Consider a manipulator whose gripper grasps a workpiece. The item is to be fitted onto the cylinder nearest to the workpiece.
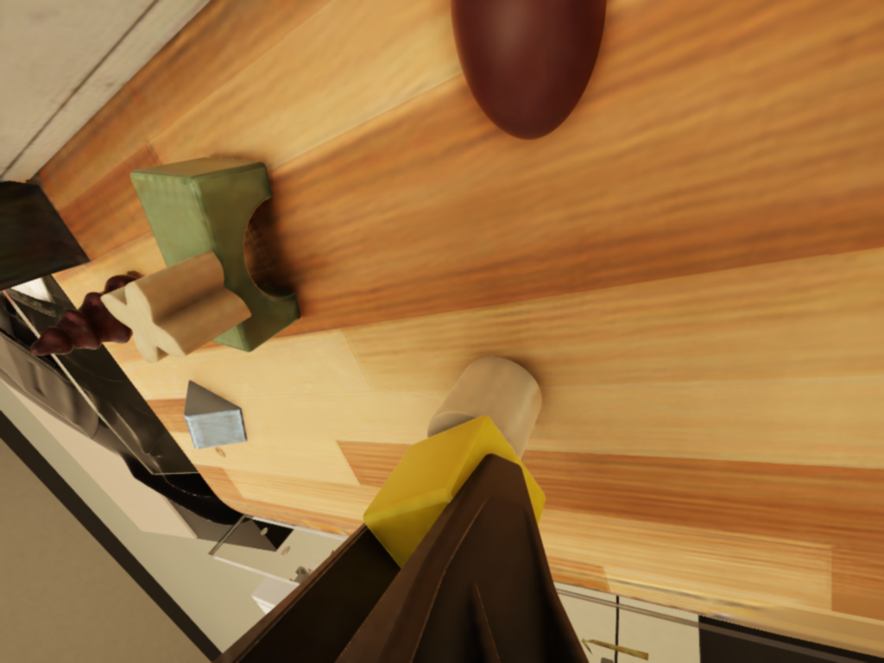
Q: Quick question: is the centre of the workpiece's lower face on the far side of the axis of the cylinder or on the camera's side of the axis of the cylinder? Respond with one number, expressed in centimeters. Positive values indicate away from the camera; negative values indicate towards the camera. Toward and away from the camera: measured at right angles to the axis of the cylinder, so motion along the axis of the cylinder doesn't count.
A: 0.00
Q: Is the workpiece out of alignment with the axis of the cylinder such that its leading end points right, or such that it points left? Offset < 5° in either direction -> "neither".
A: neither
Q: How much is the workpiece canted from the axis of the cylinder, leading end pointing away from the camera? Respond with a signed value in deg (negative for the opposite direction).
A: 6.1
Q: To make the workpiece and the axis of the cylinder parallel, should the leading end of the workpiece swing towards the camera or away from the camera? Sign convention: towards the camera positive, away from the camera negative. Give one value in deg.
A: 6.1
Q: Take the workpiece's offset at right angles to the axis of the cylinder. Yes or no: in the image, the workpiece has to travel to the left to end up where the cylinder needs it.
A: Yes
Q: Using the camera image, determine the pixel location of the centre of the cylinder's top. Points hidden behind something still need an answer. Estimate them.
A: (469, 450)
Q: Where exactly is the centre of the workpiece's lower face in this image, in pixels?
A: (476, 467)
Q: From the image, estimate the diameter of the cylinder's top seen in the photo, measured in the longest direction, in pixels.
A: 99 px
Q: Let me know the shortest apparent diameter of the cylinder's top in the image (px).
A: 63 px
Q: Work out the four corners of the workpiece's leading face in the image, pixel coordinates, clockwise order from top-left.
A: (411, 442), (487, 411), (548, 496), (467, 515)
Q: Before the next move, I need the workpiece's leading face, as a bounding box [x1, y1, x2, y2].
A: [411, 411, 548, 515]
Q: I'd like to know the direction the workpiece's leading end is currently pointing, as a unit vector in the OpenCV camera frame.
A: [0.39, -0.41, 0.82]
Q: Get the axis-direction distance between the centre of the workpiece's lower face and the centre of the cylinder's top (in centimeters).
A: 0.40 cm
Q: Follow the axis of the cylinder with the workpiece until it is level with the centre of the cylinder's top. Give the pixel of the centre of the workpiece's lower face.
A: (481, 457)
